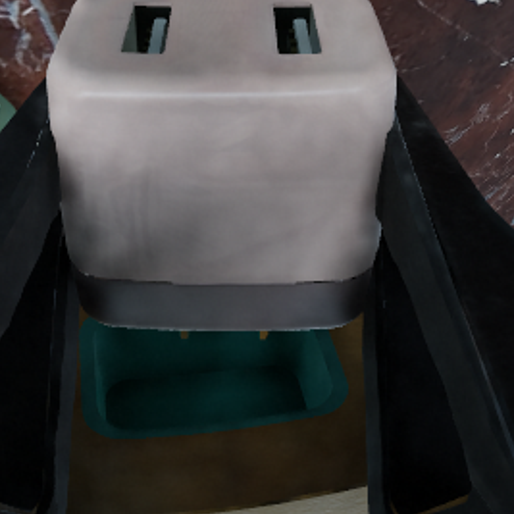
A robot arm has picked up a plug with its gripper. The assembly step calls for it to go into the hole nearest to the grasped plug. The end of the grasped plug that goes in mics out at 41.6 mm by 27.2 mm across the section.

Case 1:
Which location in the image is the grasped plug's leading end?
[223, 328]

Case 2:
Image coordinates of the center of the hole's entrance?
[209, 363]

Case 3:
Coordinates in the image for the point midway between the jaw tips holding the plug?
[224, 104]

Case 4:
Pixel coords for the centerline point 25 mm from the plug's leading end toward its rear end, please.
[223, 233]

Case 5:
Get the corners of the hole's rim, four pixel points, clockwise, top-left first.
[92, 315], [302, 296], [340, 403], [98, 432]

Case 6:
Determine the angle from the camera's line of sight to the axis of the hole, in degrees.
33

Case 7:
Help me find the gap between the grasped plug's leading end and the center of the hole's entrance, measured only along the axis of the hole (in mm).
18.5

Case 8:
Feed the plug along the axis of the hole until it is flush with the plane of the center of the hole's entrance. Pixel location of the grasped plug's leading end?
[221, 383]

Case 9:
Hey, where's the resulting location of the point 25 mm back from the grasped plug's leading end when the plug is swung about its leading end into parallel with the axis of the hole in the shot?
[227, 232]

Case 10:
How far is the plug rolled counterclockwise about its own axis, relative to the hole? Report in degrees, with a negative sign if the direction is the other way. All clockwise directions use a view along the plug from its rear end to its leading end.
-10

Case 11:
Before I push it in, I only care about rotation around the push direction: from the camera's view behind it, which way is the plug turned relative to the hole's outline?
Clockwise

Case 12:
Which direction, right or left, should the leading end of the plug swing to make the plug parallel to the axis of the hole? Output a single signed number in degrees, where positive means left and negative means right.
+1

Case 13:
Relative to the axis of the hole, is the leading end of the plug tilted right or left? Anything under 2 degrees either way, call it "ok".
ok

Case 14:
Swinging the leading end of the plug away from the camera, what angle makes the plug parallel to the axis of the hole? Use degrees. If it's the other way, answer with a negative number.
0

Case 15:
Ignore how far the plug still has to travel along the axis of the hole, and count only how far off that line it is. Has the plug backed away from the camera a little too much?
No

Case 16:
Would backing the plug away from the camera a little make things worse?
No
